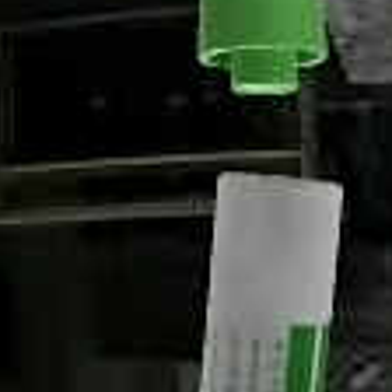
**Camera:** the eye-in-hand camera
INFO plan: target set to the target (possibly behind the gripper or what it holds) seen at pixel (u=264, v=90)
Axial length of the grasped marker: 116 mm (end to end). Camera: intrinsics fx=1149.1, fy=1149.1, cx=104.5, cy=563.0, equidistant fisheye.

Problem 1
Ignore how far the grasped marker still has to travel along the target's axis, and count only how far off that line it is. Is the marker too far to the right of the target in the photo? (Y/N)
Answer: Y
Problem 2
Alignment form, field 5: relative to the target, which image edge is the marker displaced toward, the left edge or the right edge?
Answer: Right edge
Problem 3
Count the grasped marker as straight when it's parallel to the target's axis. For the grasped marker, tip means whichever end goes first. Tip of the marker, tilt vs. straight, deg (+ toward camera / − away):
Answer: 6.5°
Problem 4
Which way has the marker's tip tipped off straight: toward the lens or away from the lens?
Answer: Toward the lens, by 6.5°.
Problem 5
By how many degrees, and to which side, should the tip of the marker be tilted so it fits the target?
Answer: 6.7° to the left
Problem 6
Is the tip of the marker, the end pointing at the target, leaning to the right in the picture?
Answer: Yes
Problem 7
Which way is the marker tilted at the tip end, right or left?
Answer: Right
